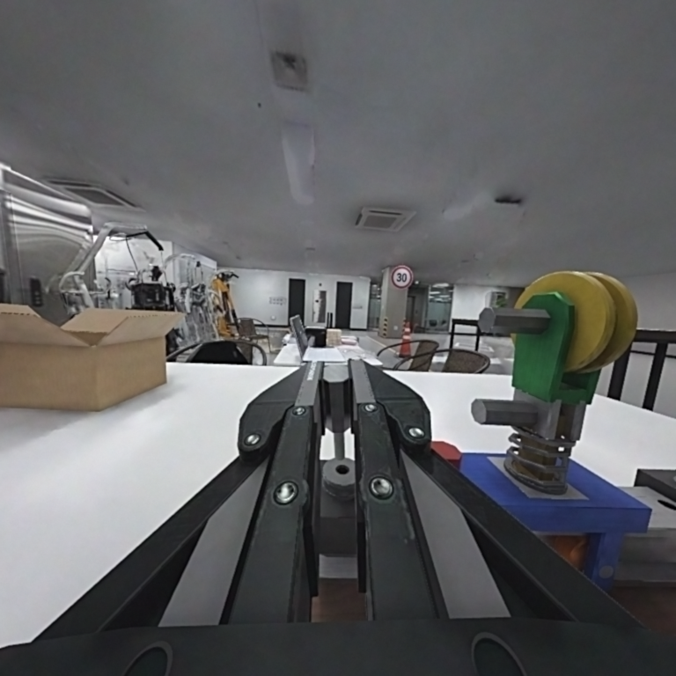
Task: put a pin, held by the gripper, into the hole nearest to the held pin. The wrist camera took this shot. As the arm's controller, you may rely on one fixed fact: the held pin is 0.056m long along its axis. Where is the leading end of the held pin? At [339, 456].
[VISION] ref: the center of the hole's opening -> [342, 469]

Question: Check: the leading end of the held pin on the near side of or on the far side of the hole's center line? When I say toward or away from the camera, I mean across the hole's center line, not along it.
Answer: Near side
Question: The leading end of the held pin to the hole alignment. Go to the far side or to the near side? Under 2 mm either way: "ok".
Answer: Far side
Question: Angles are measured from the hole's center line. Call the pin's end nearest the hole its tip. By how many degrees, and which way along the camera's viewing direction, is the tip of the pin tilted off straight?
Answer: 18° away from the camera
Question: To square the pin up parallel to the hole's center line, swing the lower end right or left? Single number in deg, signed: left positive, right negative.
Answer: 4
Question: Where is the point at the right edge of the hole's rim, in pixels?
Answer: [348, 470]
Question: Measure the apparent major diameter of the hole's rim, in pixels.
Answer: 12
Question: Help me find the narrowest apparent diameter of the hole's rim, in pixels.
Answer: 9
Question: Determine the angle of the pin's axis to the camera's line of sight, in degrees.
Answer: 37
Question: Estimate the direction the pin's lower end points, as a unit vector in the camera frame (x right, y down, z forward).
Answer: [0.04, 0.91, 0.42]
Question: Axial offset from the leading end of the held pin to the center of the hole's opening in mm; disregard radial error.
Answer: 14.8 mm
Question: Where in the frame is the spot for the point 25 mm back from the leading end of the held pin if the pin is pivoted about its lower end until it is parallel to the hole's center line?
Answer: [342, 414]
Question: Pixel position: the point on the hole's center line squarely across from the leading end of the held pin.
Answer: [343, 446]
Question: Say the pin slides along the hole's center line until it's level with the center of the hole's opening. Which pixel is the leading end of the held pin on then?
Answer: [338, 480]
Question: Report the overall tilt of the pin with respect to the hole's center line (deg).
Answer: 19
